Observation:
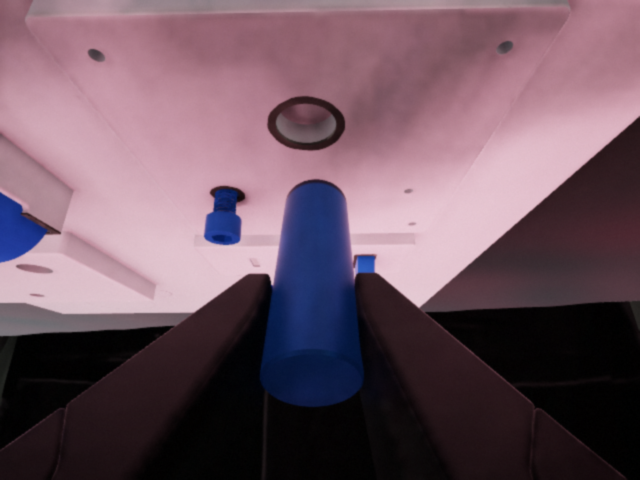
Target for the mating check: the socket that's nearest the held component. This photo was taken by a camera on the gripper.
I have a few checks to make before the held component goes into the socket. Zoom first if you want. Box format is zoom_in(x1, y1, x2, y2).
zoom_in(100, 70, 480, 450)
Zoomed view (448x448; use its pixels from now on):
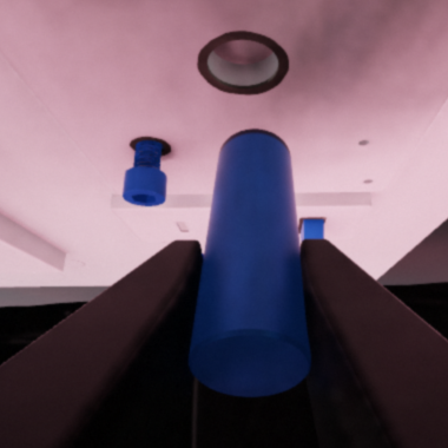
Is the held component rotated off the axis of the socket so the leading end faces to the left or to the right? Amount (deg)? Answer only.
Right, 1°
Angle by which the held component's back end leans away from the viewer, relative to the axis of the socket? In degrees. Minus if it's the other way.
-29
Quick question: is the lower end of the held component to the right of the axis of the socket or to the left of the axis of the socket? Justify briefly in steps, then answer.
Leading end at (254, 159), socket at (243, 66)
Gap along the axis ≈ 24.5 mm
Pushed straight in, it lands at (254, 71)
Its miss has a component of 11.4 px to the right
Scale that way ≈ 4.13 px/mm
Offset = 11.4 / 4.13 = 2.8 mm
So: Right
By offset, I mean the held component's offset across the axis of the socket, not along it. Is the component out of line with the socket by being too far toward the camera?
No
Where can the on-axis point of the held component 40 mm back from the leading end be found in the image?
(252, 309)
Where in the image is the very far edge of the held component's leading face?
(253, 188)
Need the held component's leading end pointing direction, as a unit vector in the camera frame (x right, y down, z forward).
[0.00, -0.62, 0.78]
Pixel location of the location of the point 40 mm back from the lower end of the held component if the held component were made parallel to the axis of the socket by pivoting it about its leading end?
(255, 351)
